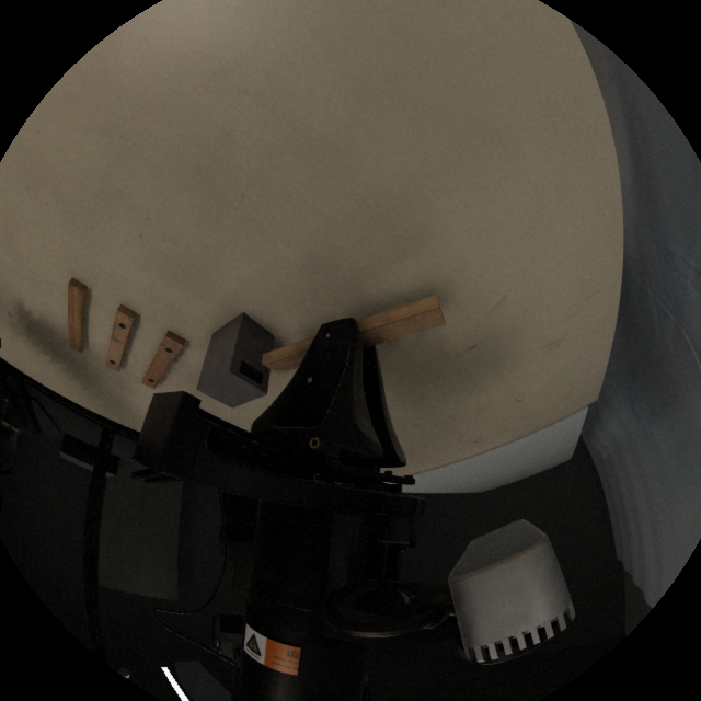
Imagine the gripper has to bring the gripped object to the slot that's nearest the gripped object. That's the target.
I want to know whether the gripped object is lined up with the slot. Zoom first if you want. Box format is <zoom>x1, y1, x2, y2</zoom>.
<zoom>220, 320, 330, 430</zoom>
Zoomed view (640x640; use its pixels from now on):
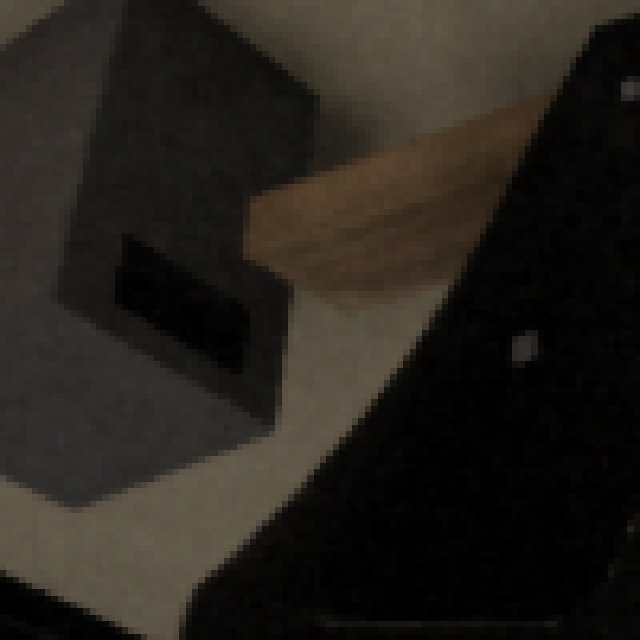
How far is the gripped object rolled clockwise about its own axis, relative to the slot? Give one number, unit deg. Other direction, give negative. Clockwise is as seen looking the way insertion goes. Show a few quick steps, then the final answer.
Across its leading end, its midline runs from [297, 287] to [301, 229]
Matched to the slot, that would run from [294, 285] to [304, 231]
So it's rolled about 7° counterclockwise
Answer: -7
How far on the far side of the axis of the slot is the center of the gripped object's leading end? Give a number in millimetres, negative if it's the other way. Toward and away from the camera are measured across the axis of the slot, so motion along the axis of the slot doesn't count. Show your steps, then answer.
Leading end at [299, 258], slot at [184, 306]
Gap along the axis ≈ 14.1 mm
Pushed straight in, it lands at [214, 298]
Its miss has a component of 30.8 px farther from the camera
Scale that way ≈ 5.78 px/mm
Offset = 30.8 / 5.78 = 5.3 mm
Answer: 5.3
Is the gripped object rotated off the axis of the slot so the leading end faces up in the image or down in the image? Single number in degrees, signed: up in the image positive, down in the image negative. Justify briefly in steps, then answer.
Leading end at [299, 258]
20 mm back along its center line: [442, 211]
If it were straight, that would be at [433, 195]
The difference has a component of 18.5 px down in the image
At about 9.49 px/mm, that's 18.5 / 9.49 = 1.9 mm
Its tail end leans asin(1.9 / 20) = 5° that way, so its leading end points up in the image
Answer: 5
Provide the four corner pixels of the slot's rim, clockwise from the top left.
[125, 231], [251, 311], [242, 378], [111, 300]
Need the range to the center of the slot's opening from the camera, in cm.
18.5 cm
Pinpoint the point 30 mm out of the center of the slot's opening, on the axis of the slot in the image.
[375, 214]
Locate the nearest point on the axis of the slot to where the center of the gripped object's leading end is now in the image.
[268, 265]
